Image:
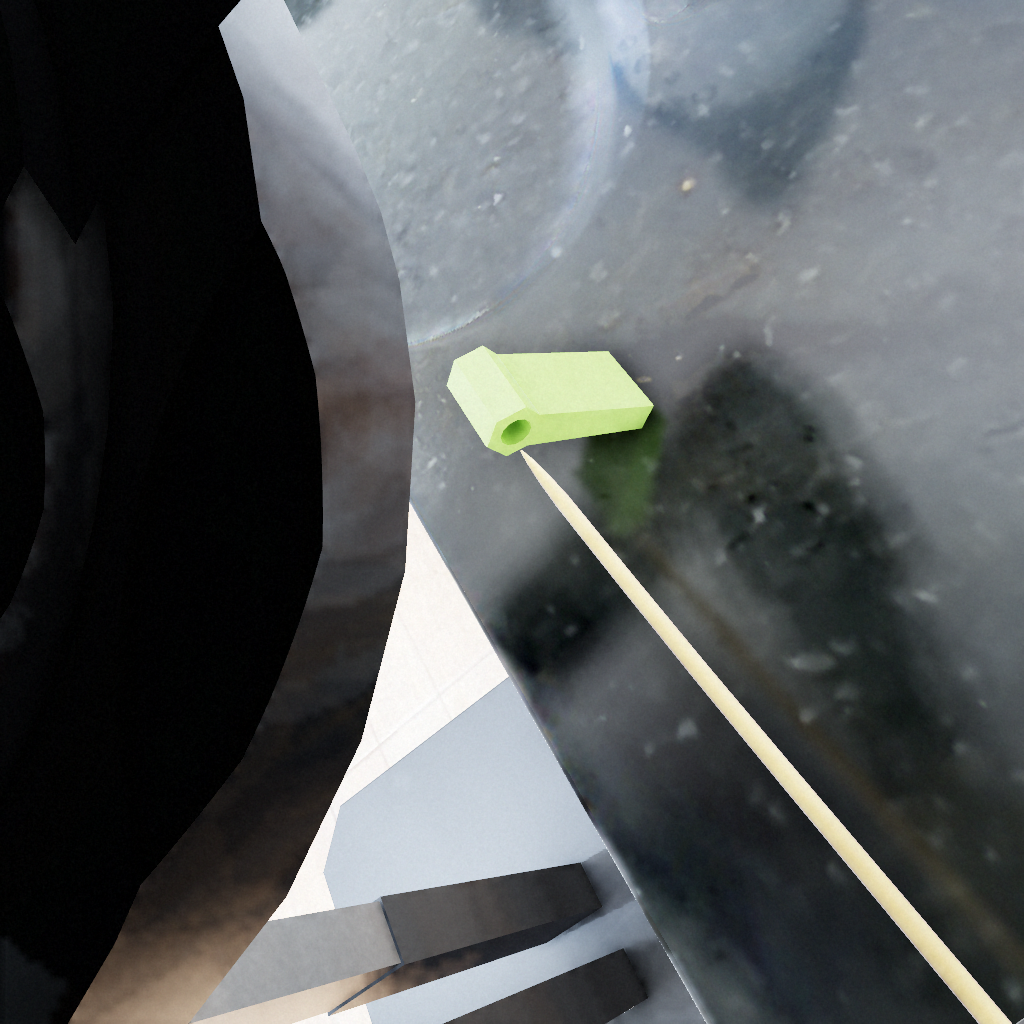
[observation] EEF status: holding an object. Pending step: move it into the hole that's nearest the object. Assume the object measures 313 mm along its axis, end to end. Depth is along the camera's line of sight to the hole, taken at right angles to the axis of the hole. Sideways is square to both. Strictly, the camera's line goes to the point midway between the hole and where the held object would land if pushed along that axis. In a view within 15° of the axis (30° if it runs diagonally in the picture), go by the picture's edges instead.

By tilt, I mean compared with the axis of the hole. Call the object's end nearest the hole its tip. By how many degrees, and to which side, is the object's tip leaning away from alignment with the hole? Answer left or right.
4.6 degrees, left
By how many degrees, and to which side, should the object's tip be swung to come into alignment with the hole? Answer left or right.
4.6 degrees, right
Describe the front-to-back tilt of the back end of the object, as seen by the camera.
Leaning toward the camera
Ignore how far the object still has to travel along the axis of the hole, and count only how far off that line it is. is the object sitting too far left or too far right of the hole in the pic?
too far left
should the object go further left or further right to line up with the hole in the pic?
further right
